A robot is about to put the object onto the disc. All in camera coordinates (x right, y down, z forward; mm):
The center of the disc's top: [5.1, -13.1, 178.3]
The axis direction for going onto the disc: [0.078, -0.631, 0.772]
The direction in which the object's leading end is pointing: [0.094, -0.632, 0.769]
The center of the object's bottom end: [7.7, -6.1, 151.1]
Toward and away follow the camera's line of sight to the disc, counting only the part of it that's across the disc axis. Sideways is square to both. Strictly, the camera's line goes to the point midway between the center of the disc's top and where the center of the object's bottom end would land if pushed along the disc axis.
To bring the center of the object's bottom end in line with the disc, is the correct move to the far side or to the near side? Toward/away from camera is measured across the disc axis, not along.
Far side

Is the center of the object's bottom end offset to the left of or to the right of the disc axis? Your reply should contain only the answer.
Right

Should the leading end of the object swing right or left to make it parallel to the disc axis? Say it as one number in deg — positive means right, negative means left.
-1
